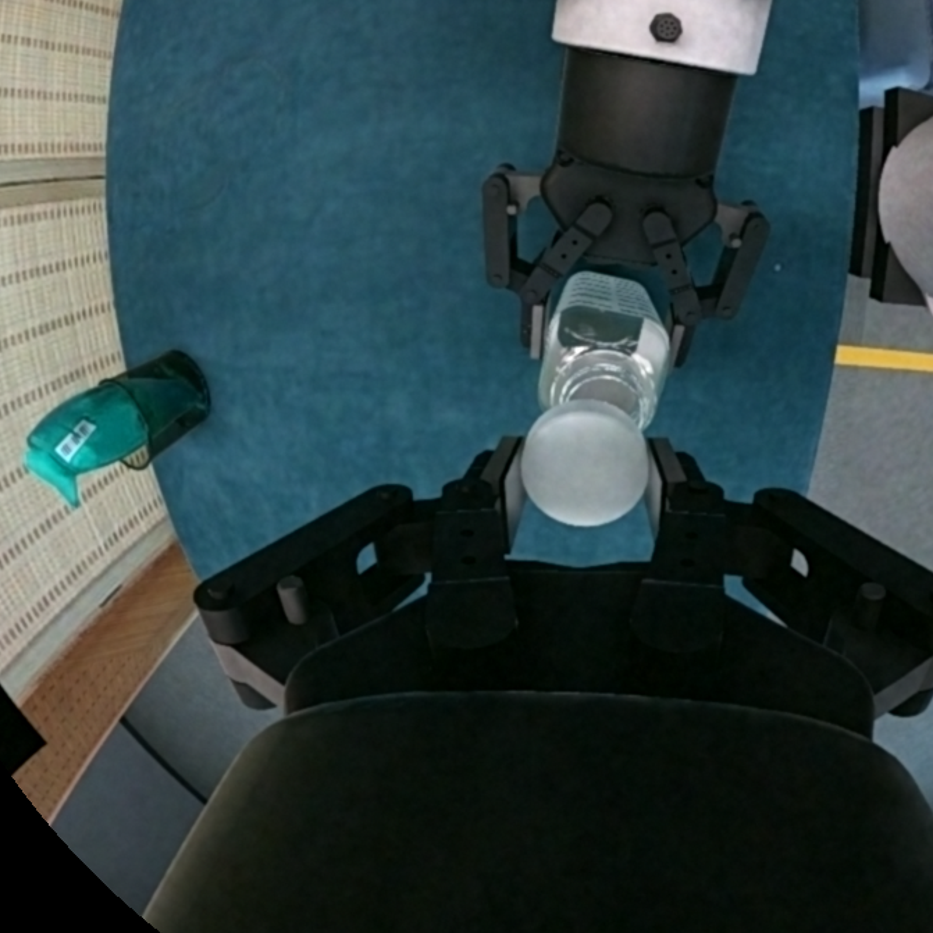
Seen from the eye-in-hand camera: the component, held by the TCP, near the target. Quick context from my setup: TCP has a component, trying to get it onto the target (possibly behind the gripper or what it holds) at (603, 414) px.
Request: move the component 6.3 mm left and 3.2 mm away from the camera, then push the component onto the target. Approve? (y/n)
No. That move goes the wrong way. Swing the component's tail end 5° away from the camera, pivoting on its leading end. Shift the component 6.3 mm right and 3.2 mm away from the camera. Then slide it straight on.
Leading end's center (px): [585, 457]
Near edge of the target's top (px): [604, 375]
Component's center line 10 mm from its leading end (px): [584, 470]
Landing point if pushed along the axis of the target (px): [587, 406]
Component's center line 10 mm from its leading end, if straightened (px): [584, 473]
